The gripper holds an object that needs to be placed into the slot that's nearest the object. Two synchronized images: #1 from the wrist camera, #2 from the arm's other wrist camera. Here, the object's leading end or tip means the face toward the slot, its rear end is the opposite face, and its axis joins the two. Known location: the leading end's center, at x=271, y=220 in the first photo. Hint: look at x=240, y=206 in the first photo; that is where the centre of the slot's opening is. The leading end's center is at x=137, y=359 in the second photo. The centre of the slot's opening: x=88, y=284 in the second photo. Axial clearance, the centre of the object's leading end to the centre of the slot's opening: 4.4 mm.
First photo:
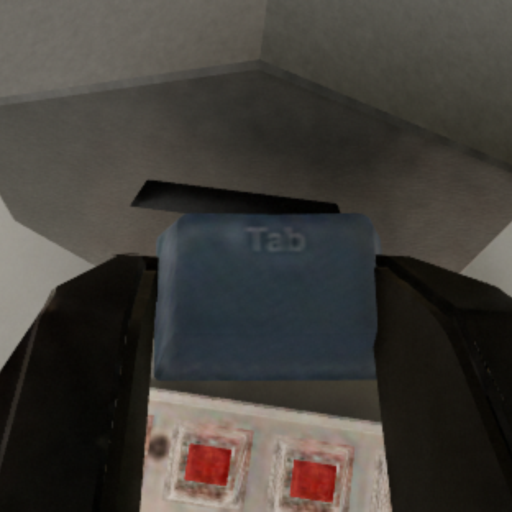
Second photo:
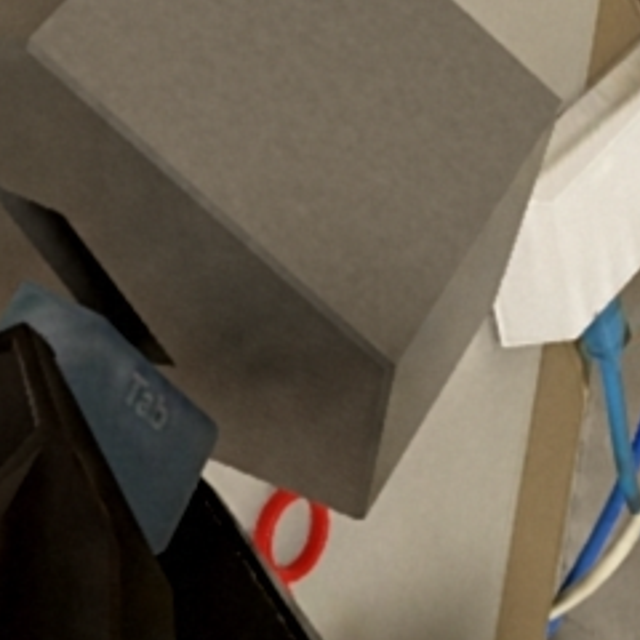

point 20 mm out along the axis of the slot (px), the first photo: x=220, y=359
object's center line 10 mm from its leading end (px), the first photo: x=274, y=301
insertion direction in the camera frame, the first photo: [0.12, -0.92, 0.38]
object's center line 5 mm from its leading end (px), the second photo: x=113, y=402
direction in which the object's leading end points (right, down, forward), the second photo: [0.48, -0.78, 0.40]
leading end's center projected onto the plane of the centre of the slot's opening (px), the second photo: x=162, y=325
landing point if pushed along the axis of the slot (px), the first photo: x=275, y=186
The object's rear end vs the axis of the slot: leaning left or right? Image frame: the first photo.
right
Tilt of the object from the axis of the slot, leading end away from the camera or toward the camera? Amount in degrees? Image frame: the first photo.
away, 3.1 degrees
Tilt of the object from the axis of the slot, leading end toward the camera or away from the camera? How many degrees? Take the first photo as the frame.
away, 3.1 degrees
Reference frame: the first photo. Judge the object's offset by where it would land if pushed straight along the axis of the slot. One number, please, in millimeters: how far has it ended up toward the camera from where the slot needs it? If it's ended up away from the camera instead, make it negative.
+9 mm
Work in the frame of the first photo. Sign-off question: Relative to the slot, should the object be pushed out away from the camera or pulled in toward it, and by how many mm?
Out away from the camera, 9 mm
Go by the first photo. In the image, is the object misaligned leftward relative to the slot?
No
